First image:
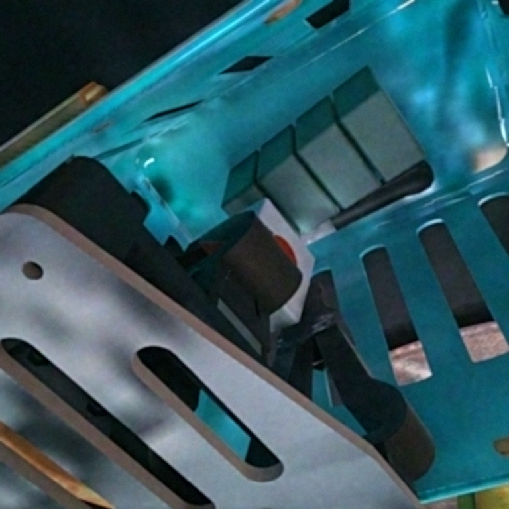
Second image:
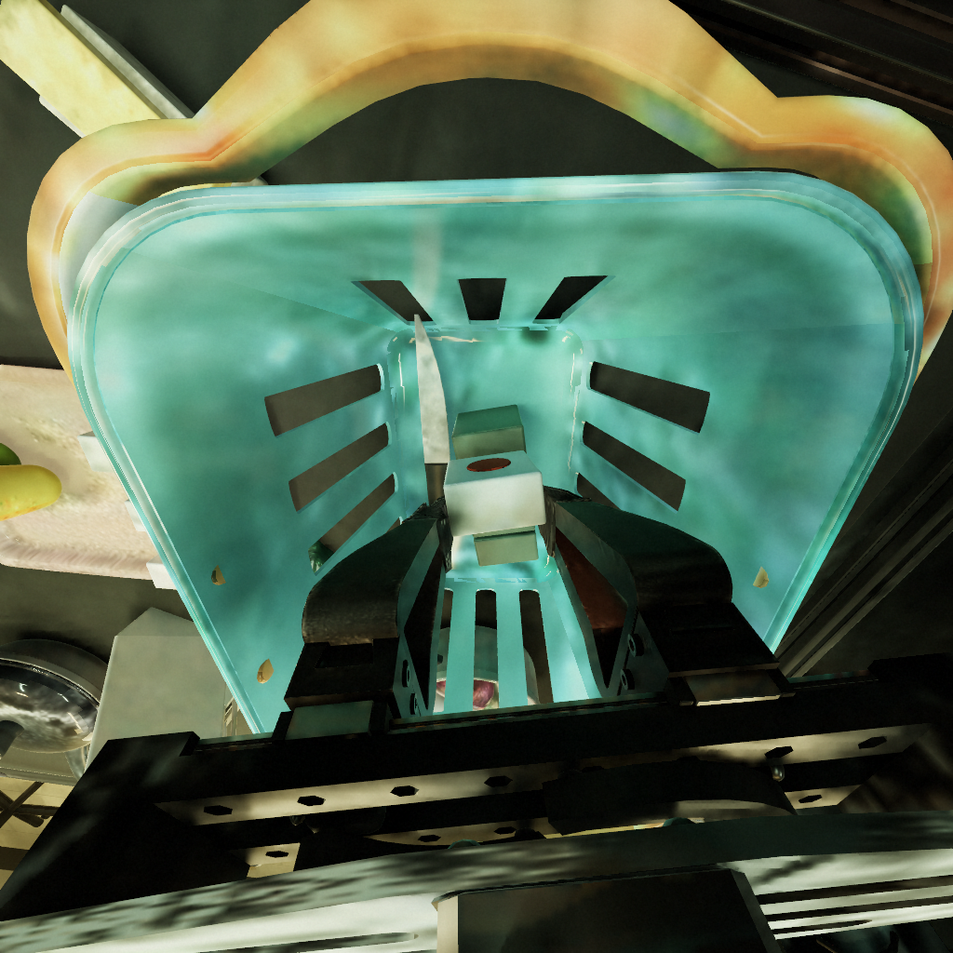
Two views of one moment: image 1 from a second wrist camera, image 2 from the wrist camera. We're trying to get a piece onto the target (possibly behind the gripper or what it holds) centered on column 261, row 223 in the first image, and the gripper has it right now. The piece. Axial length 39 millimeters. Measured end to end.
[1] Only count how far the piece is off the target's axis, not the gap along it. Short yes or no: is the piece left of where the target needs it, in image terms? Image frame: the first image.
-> No
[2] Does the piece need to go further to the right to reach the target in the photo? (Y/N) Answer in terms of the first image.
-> N
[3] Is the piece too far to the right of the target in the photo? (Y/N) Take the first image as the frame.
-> Y
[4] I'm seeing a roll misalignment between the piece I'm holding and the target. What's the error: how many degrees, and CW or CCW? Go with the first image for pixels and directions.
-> 2° CW
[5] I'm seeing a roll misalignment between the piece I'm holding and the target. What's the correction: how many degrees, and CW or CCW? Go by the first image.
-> 2° CCW
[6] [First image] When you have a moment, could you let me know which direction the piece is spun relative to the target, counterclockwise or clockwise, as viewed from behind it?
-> Clockwise
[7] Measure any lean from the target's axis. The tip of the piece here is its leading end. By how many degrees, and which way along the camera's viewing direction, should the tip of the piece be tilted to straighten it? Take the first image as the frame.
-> 3° away from the camera
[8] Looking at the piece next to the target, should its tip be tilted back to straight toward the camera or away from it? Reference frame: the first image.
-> Its tip should be tilted back away from the camera.
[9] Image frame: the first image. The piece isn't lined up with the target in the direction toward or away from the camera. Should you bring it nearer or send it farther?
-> Farther
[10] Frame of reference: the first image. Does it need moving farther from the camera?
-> Yes.
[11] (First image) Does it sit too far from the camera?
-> No.
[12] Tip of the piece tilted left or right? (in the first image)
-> Right
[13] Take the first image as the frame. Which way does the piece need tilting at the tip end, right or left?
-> Left
